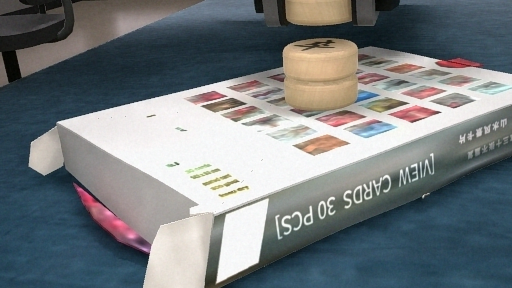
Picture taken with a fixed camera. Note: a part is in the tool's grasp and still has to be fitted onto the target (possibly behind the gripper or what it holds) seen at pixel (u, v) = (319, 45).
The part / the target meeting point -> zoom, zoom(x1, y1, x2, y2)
zoom(240, 0, 380, 140)
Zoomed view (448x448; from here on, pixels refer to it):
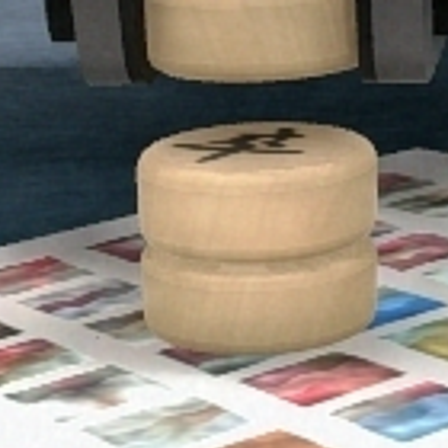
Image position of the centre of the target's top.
(255, 144)
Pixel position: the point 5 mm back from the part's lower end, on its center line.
(263, 14)
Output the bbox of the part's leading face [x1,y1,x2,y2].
[148, 39, 384, 85]
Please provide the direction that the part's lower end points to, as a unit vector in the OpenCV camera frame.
[0.07, 0.92, 0.38]
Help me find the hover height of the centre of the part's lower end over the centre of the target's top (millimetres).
7.7
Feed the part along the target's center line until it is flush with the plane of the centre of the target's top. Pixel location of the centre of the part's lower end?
(266, 132)
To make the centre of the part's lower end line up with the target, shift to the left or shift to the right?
Left
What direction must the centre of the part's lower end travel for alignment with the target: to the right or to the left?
Left
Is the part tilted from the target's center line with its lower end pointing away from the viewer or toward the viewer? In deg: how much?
0°
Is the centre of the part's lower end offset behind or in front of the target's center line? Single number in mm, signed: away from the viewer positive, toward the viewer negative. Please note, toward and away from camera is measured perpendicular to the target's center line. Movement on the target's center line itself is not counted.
5.9
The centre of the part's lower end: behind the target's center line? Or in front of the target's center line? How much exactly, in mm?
5.9 mm behind
